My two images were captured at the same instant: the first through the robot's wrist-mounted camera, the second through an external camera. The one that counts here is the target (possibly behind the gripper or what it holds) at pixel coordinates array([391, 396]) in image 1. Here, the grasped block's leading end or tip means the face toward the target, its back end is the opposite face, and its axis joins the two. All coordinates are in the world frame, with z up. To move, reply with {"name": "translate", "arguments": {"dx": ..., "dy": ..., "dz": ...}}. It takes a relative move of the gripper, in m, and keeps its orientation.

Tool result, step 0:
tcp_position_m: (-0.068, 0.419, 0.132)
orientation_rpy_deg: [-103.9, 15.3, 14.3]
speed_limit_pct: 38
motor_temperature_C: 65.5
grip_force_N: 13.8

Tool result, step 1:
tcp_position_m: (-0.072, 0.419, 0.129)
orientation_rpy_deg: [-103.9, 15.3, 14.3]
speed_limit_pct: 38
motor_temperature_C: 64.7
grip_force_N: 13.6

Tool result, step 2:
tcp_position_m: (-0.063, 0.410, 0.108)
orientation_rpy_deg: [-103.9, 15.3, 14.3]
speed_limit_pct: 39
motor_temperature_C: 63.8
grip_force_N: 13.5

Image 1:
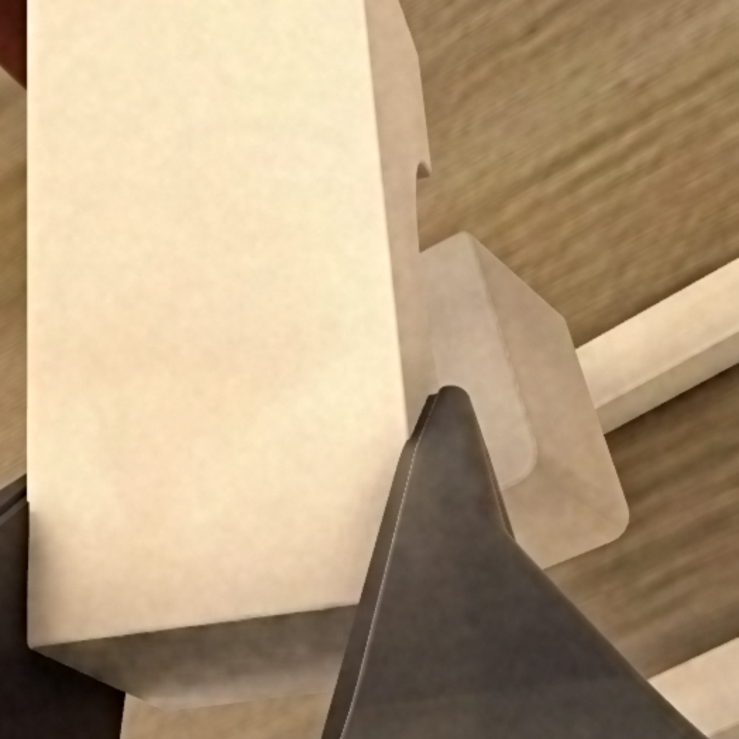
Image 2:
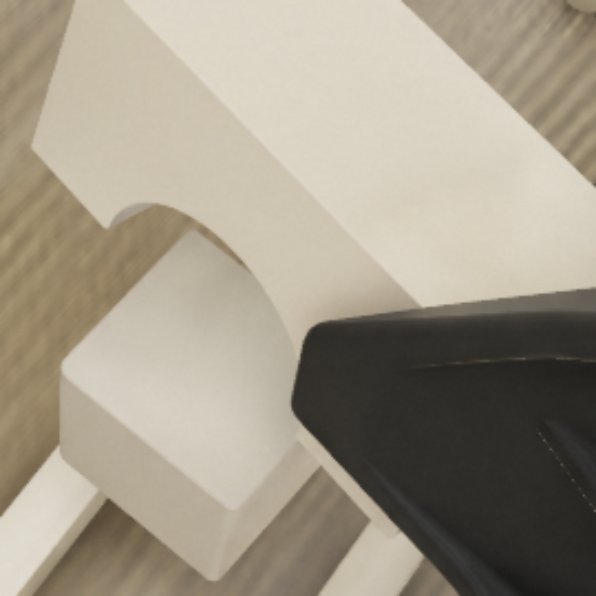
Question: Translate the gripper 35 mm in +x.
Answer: {"name": "translate", "arguments": {"dx": 0.035, "dy": 0.000, "dz": 0.000}}
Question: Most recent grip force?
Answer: 13.5 N
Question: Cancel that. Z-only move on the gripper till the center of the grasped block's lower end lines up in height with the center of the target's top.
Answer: {"name": "translate", "arguments": {"dx": 0.000, "dy": 0.000, "dz": -0.027}}
